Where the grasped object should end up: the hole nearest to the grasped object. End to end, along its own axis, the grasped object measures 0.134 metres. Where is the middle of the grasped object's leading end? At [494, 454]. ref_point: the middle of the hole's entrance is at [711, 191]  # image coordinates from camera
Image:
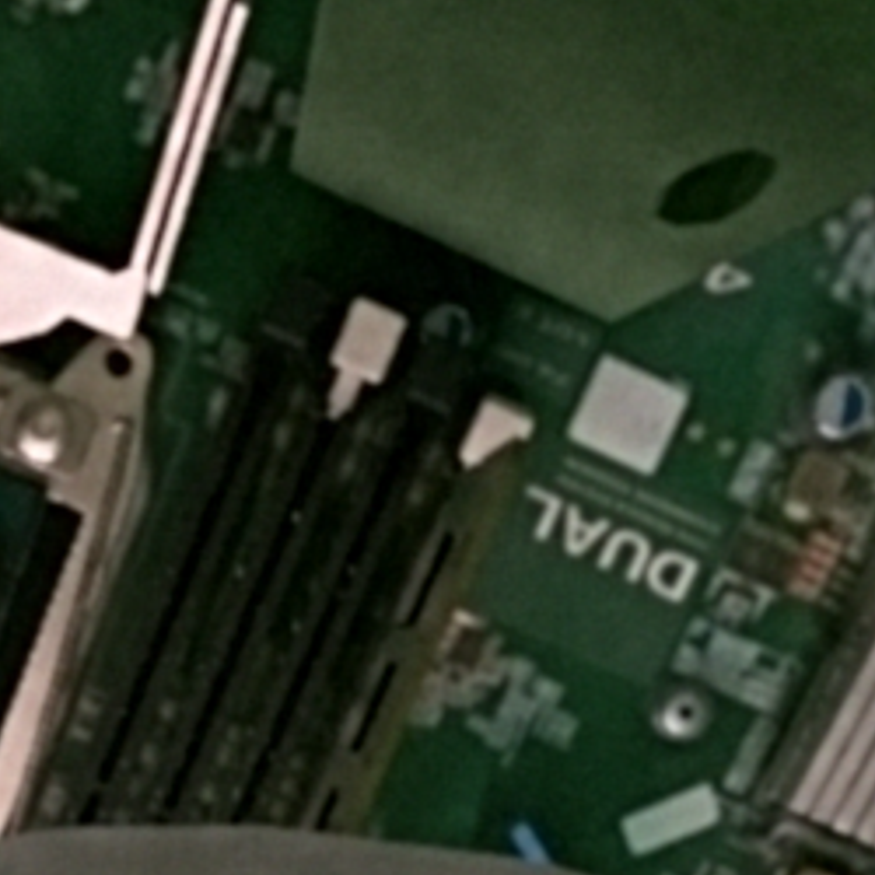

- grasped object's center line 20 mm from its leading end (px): [405, 652]
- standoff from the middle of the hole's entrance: 0.0283 m
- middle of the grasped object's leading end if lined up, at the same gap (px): [572, 491]
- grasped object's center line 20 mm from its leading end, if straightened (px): [405, 652]
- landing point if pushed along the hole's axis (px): [630, 151]
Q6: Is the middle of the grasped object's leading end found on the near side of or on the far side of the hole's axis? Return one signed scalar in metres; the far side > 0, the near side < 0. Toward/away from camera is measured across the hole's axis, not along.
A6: -0.0014
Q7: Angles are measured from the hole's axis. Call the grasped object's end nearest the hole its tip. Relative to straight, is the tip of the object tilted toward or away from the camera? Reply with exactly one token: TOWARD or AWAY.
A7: AWAY
